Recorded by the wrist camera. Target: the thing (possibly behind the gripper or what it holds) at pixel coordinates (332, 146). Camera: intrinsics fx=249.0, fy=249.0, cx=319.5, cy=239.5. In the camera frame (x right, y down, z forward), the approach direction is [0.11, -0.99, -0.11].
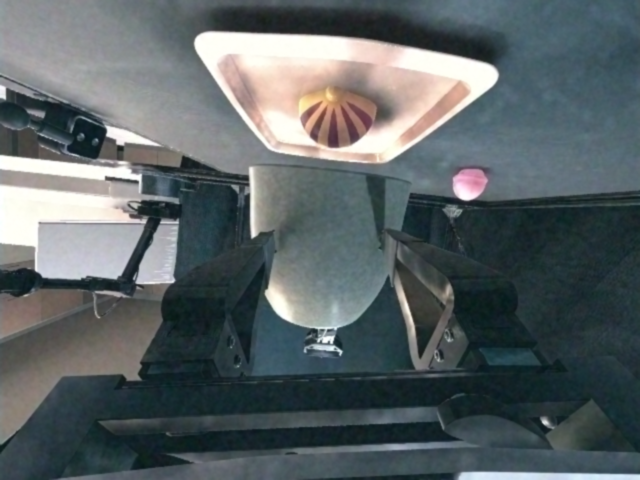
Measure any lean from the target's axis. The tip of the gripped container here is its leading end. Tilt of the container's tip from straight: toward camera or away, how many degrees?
Toward, 4°
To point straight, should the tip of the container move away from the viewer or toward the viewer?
away
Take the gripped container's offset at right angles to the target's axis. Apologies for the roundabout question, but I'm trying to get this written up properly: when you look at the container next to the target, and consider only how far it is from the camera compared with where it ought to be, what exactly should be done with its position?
Move it closer to the camera
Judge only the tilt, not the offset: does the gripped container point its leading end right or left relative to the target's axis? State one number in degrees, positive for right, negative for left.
0
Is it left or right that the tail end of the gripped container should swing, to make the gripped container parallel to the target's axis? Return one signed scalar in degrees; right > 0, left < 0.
0
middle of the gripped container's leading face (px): (330, 175)
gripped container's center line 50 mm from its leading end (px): (323, 237)
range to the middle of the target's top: 20.0 cm
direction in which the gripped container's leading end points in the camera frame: [0.10, -0.98, -0.18]
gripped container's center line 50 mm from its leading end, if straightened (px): (323, 238)
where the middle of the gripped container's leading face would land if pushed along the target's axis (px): (333, 149)
